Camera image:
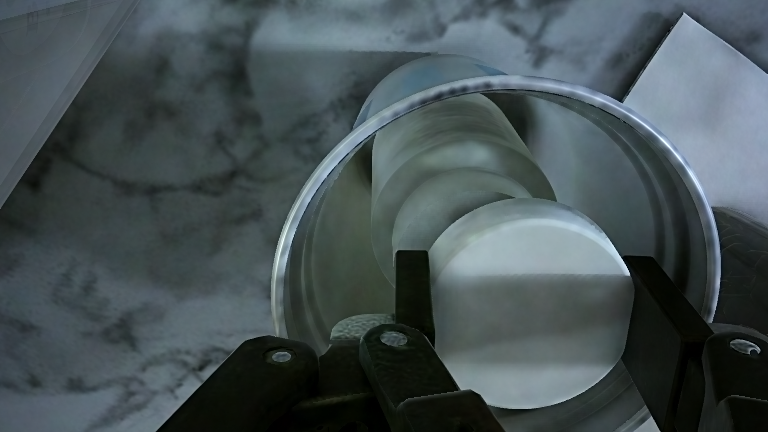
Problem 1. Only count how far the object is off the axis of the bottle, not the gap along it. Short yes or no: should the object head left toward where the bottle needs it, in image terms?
Yes
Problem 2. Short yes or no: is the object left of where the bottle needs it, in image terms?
No
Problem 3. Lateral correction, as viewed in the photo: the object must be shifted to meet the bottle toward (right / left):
Left
